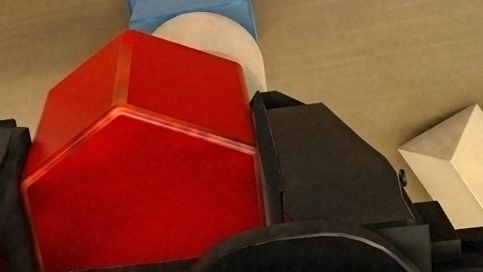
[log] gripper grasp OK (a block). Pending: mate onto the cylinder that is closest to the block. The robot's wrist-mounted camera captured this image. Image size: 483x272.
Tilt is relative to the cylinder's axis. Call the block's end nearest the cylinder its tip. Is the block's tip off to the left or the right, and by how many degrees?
The left, 3°
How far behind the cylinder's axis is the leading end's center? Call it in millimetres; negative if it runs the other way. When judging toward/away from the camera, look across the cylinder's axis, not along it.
-1
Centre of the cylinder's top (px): (198, 117)
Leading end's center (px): (150, 128)
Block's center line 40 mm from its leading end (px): (144, 230)
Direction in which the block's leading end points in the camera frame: [0.09, -0.38, 0.92]
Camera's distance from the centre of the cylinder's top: 19.2 cm
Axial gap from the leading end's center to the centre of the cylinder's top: 12 mm
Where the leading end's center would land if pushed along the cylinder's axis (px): (154, 106)
